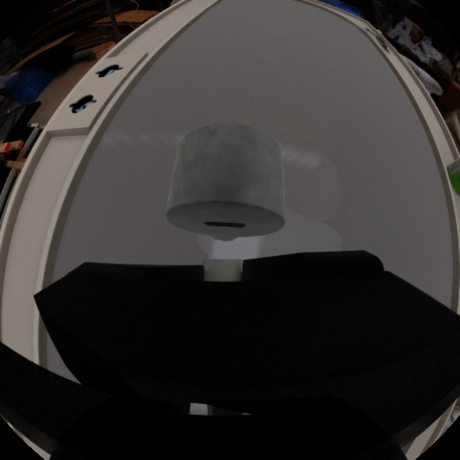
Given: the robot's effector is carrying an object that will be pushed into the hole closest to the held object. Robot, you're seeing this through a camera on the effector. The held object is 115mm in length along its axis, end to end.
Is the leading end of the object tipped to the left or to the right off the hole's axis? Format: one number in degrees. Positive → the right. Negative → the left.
-4

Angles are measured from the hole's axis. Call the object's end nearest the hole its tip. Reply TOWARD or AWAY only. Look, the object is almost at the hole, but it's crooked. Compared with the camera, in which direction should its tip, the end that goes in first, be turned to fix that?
TOWARD

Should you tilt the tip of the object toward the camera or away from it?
toward

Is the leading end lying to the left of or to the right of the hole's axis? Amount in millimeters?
left, 0.3 mm
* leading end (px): (222, 259)
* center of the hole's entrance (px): (225, 224)
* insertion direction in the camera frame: [0.06, -0.97, 0.24]
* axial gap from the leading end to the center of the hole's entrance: 20.4 mm
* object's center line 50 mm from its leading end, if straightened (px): (217, 343)
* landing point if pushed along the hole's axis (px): (224, 224)
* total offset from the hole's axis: 0.5 mm
